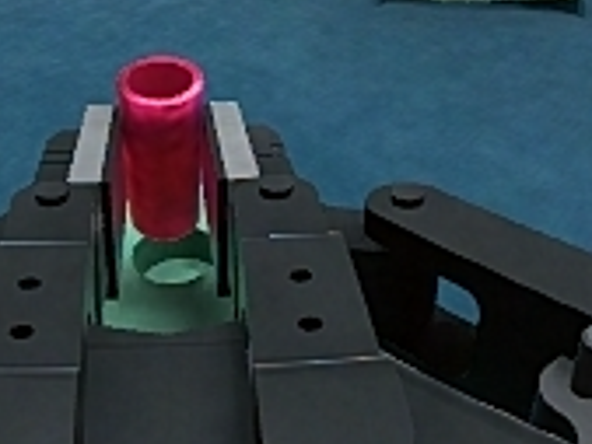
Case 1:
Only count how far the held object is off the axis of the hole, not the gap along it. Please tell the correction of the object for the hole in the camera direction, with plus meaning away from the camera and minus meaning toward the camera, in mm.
+4.1 mm
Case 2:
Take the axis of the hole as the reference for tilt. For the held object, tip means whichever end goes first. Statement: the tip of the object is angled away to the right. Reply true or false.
false
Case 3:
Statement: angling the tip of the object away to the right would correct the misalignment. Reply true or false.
true
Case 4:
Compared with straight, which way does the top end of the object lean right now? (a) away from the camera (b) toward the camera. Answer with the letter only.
b
